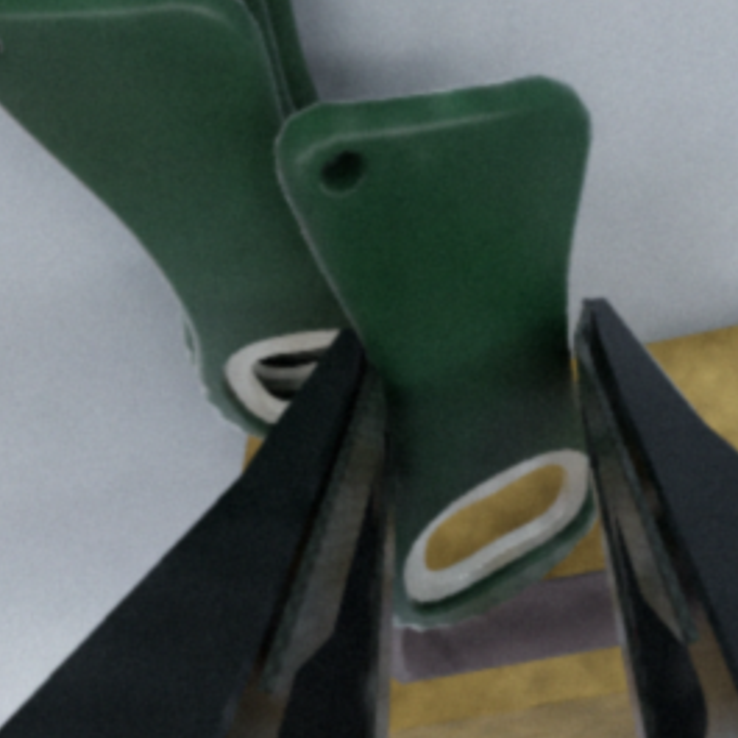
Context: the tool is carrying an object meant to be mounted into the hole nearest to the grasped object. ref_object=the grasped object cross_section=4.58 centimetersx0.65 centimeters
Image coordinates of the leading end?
(506, 589)
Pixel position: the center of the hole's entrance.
(535, 619)
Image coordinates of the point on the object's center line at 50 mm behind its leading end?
(479, 423)
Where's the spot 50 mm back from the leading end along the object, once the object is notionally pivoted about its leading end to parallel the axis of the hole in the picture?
(422, 456)
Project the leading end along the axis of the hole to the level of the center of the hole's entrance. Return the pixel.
(516, 605)
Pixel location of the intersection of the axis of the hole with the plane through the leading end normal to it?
(525, 603)
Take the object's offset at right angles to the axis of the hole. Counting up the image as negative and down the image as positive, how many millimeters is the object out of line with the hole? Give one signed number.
-2.8 mm
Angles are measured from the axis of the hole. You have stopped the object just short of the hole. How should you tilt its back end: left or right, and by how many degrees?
Left, 9°
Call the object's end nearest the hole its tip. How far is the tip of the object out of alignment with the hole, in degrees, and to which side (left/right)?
9 degrees, left
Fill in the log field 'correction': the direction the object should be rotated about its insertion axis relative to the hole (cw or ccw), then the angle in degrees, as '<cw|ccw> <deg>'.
cw 26
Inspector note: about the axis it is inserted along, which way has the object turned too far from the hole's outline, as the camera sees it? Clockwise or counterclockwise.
counterclockwise
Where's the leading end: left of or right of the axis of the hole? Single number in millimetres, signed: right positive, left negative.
-3.6
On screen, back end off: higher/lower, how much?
Higher, 5°
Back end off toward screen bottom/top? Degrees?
Toward screen top, 5°
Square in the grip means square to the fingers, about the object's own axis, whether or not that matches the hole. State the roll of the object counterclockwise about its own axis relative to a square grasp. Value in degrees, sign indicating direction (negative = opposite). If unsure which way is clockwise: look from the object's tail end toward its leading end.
26
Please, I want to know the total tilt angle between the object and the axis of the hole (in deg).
11°
